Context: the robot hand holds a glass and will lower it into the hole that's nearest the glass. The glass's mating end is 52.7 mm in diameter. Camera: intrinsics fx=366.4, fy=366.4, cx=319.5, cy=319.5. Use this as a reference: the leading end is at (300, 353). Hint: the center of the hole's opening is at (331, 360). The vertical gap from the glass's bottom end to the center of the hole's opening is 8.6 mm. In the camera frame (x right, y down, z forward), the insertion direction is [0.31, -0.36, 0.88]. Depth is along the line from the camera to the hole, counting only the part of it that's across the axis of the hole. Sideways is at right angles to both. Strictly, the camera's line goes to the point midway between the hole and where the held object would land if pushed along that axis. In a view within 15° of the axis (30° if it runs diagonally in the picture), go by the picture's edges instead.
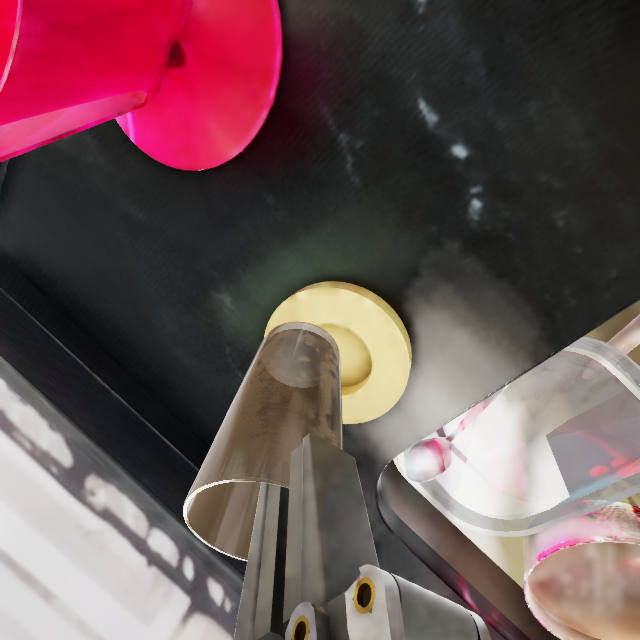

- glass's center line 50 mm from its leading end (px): (288, 411)
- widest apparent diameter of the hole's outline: 81 px
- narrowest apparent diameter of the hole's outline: 69 px
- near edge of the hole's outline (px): (353, 331)
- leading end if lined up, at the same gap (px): (328, 366)
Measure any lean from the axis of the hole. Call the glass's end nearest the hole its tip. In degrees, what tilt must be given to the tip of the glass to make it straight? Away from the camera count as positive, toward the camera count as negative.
+3.2°
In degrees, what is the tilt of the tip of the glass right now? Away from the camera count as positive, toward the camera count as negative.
-3.2°
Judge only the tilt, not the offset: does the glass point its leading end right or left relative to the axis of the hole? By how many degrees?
left, 17.0 degrees
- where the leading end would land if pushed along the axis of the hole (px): (305, 347)
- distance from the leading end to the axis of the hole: 19.8 mm
